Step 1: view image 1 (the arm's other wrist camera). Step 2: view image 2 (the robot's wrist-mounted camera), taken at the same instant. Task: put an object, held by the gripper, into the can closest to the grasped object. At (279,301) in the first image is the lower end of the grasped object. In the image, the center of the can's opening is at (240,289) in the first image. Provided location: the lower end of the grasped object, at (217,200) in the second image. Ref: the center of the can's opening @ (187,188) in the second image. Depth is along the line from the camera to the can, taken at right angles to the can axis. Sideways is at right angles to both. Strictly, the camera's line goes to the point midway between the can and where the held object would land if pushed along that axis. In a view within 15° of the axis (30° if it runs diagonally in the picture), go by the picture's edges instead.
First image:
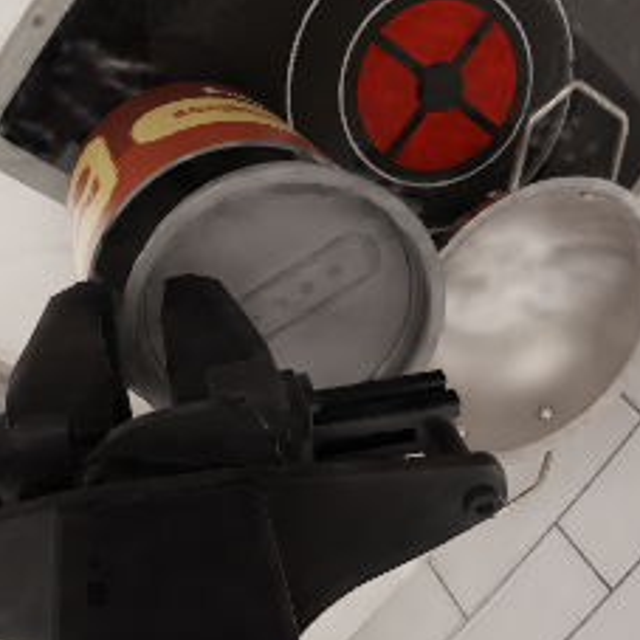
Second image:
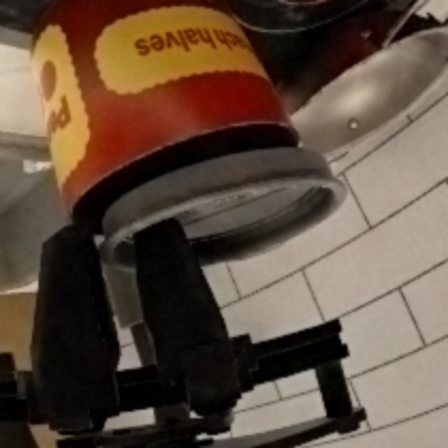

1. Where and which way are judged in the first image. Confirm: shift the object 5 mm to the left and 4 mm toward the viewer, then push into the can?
No. Swing the object's tail end 6° to the right and 4° away from the viewer, pivoting on its leading end. Then make that move, and slide it straight in.
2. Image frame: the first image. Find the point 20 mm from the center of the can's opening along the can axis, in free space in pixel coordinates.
(268,335)
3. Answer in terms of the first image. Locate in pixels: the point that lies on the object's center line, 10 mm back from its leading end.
(288,325)
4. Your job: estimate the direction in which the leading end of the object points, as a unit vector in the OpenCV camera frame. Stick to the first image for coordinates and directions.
[-0.17, -0.46, 0.87]
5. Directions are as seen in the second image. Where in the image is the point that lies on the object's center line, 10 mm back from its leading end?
(226,235)
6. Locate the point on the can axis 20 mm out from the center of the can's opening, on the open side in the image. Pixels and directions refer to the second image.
(213,257)
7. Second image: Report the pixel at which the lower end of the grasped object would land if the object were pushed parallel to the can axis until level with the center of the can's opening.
(210,183)
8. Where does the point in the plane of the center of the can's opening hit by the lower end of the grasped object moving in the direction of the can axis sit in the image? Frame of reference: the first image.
(271,290)
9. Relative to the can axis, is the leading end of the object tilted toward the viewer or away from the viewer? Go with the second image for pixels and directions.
away
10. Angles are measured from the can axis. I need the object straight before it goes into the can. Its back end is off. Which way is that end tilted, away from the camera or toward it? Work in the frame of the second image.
Toward the camera.
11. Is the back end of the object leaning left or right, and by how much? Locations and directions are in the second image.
Left, 7°
